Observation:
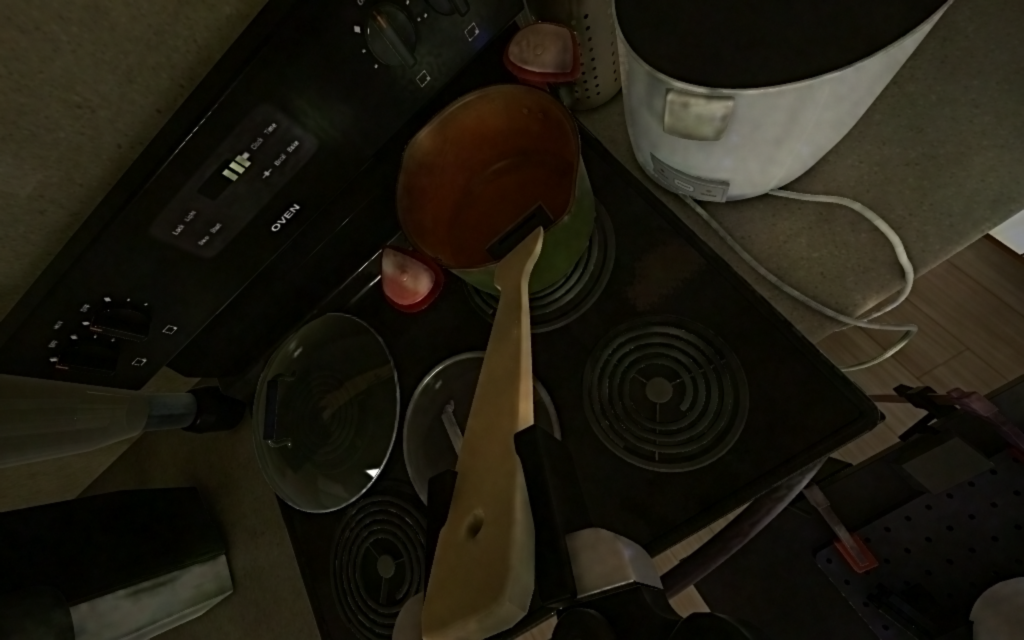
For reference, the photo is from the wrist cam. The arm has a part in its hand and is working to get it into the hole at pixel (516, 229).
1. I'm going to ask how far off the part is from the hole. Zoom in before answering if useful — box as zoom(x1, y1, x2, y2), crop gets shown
zoom(460, 190, 610, 340)
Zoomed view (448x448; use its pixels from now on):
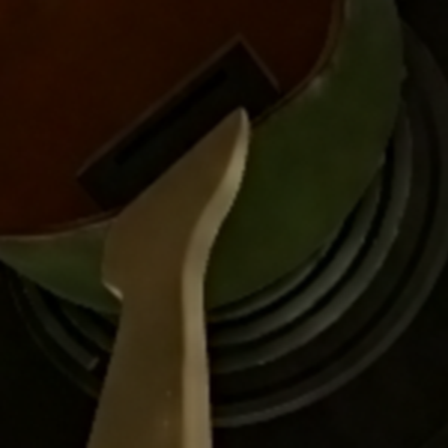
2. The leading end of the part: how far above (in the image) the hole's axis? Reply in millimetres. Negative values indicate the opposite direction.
+2
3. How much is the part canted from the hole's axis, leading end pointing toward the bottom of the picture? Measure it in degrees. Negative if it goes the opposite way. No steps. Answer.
-1
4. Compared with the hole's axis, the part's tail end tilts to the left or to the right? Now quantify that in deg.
Right, 1°
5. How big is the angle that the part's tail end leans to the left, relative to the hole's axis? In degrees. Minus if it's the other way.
-1
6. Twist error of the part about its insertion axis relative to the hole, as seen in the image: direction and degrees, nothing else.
counterclockwise 3°
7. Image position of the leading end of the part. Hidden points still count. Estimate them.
[178, 163]
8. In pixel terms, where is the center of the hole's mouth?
[169, 118]
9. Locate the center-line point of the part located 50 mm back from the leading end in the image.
[172, 207]
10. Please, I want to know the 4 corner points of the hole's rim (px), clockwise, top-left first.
[112, 158], [222, 68], [228, 77], [119, 166]
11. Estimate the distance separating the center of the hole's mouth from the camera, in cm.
43.1 cm
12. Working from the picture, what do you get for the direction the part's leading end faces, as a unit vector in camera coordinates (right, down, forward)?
[0.05, -0.44, 0.90]
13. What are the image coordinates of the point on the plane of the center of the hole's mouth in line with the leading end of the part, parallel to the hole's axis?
[190, 114]
